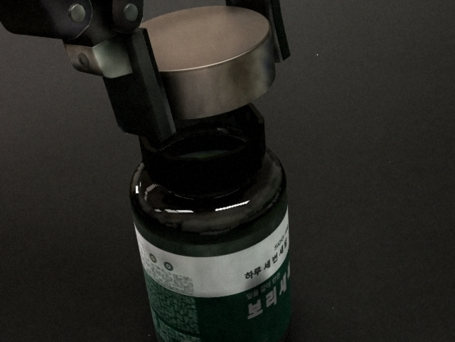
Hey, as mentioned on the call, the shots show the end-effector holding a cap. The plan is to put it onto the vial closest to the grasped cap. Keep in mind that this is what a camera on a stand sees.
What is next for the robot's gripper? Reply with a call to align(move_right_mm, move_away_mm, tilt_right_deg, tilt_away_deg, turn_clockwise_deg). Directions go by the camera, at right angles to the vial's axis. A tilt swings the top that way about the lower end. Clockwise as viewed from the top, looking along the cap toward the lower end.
align(-1.7, 3.9, 4, -3, 0)
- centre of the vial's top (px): (200, 124)
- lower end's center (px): (200, 82)
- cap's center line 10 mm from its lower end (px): (196, 56)
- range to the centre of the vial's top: 27.7 cm
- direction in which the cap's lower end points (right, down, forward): [0.14, 0.83, 0.54]
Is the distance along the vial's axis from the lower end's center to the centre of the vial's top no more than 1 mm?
no
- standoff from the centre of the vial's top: 20.4 mm
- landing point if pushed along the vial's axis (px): (206, 129)
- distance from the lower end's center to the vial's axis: 4.3 mm
